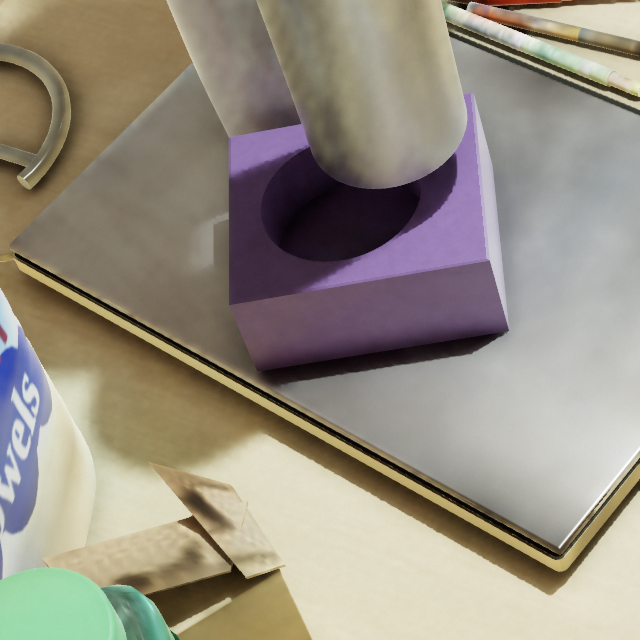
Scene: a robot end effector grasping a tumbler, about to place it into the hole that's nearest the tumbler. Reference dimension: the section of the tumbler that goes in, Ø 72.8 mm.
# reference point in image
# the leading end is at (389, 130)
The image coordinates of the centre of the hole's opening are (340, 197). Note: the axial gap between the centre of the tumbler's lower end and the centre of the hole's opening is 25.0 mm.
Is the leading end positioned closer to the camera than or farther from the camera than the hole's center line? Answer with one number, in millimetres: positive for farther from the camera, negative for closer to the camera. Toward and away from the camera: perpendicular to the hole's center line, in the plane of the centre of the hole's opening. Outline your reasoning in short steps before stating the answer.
Leading end at (389, 130), hole at (340, 197)
Gap along the axis ≈ 25.0 mm
Pushed straight in, it lands at (400, 167)
Its miss has a component of 9.8 px farther from the camera
Scale that way ≈ 1.59 px/mm
Offset = 9.8 / 1.59 = 6.2 mm
Final answer: 6.2
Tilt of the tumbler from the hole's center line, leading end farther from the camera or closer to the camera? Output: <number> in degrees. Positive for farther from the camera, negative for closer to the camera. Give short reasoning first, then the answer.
If it were straight, the tumbler would be seen about 44° from end-on
It's seen about 45° from end-on
Its rear end leans 45 - 44 = 1° farther from the camera, so its leading end points closer to the camera
Final answer: -1
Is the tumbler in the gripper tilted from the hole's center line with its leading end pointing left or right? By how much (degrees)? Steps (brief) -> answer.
Leading end at (389, 130)
50 mm back along its center line: (366, 52)
If it were straight, that would be at (365, 53)
The difference has a component of 0.8 px right
At about 2.31 px/mm, that's 0.8 / 2.31 = 0.3 mm
Its rear end leans asin(0.3 / 50) = 0° that way
Final answer: 0 deg
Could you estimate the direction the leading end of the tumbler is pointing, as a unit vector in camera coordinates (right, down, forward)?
[0.22, 0.61, 0.76]
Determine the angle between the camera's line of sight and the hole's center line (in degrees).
43
